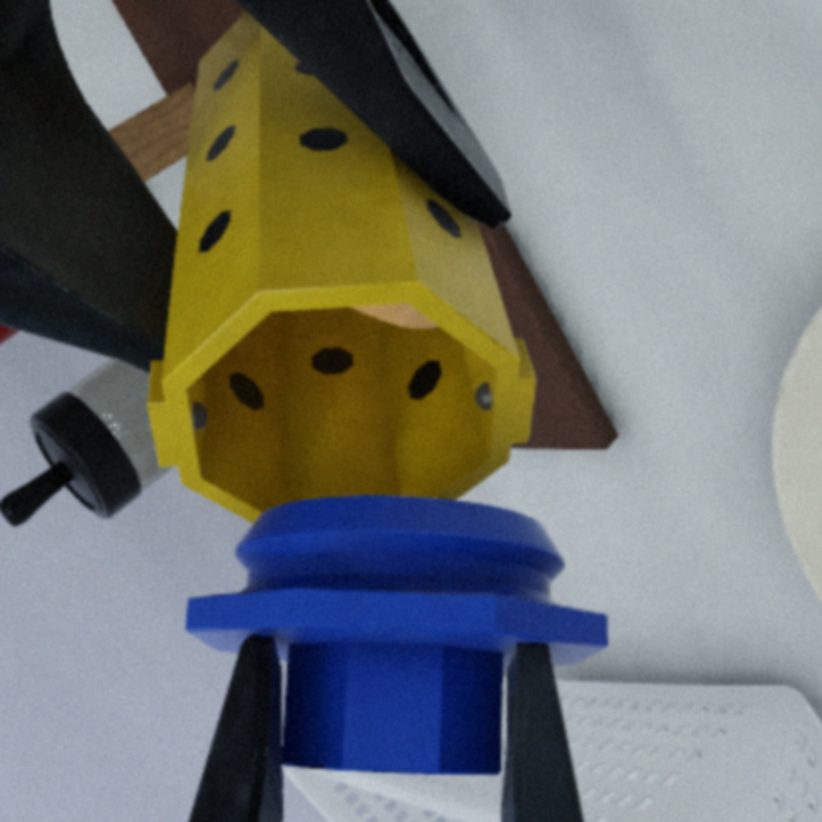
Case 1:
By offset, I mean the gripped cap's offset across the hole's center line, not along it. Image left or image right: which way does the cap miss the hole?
Image right
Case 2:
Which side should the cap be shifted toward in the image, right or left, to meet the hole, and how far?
Left, 5 mm
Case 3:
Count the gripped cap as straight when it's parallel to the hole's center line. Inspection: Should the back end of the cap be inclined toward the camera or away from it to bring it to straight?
The back end should be inclined 27.5° toward the camera.
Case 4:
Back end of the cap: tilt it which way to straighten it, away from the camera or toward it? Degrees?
Toward the camera, 27.5°
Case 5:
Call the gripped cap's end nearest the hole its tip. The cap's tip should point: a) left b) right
a
